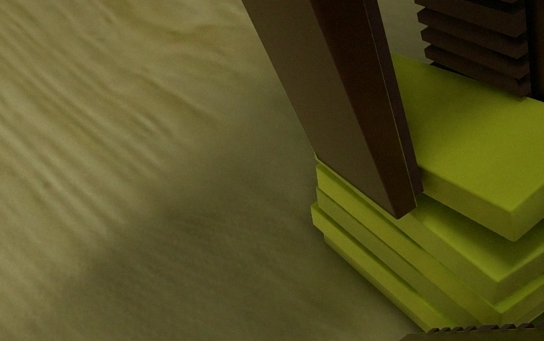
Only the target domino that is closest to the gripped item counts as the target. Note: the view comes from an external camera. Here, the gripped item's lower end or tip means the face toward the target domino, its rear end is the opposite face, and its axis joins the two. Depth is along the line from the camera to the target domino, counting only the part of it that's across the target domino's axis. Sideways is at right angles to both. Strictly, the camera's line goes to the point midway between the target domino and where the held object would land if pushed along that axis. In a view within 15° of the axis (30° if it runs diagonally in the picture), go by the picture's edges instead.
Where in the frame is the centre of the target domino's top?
(434, 169)
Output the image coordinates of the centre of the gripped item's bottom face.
(434, 142)
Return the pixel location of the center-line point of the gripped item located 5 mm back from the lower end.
(430, 122)
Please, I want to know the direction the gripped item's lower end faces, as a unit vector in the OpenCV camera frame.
[0.46, 0.67, 0.58]
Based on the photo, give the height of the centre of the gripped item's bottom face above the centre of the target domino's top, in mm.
6.3
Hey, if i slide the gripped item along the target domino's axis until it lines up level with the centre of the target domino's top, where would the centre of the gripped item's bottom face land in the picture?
(433, 166)
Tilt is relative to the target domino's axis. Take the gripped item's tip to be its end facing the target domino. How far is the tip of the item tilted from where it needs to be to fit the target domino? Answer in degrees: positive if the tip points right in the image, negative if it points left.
+10°
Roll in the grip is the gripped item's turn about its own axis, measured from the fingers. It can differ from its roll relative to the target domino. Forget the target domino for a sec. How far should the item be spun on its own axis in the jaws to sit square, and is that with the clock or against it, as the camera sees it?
6 degrees with the clock
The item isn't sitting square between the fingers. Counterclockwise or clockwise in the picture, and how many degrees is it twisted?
Counterclockwise, 6°
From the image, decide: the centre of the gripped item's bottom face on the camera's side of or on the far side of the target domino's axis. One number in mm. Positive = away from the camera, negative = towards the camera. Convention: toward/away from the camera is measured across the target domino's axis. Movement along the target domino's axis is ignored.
0.8
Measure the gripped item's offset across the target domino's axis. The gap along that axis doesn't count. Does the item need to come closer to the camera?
Yes.
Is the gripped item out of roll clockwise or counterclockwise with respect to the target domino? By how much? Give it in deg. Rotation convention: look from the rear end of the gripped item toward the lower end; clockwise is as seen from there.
4 degrees counterclockwise
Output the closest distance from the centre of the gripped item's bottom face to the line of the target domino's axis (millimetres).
0.8
